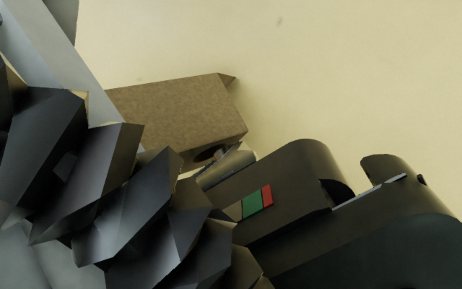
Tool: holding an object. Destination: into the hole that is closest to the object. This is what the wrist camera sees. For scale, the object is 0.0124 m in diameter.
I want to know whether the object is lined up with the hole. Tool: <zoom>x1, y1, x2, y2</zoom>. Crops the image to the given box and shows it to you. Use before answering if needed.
<zoom>170, 110, 270, 210</zoom>
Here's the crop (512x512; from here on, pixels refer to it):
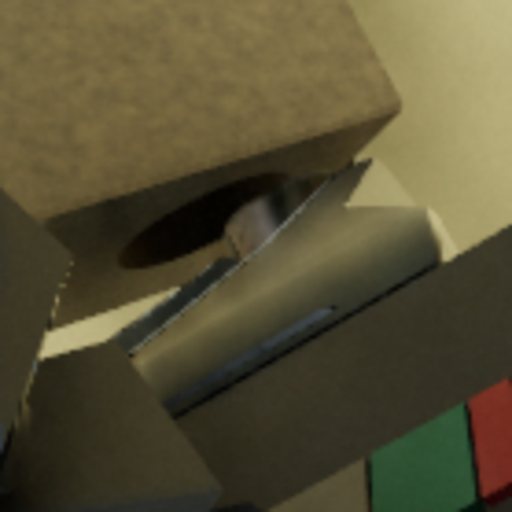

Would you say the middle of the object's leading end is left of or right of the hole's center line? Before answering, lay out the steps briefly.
Leading end at (282, 202), hole at (205, 221)
Gap along the axis ≈ 0.9 mm
Pushed straight in, it lands at (278, 193)
Its miss has a component of 77.5 px right
Scale that way ≈ 11.2 px/mm
Offset = 77.5 / 11.2 = 6.9 mm
Answer: Right

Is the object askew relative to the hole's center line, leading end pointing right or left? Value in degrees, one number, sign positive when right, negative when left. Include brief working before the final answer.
Leading end at (282, 202)
10 mm back along its center line: (332, 298)
If it were straight, that would be at (333, 299)
The difference has a component of 1.0 px left
At about 11.28 px/mm, that's 1.0 / 11.28 = 0.1 mm
Its rear end leans asin(0.1 / 10) = 1° that way, so its leading end points right
Answer: 1
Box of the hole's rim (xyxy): [117, 171, 291, 269]
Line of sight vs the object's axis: 75 degrees
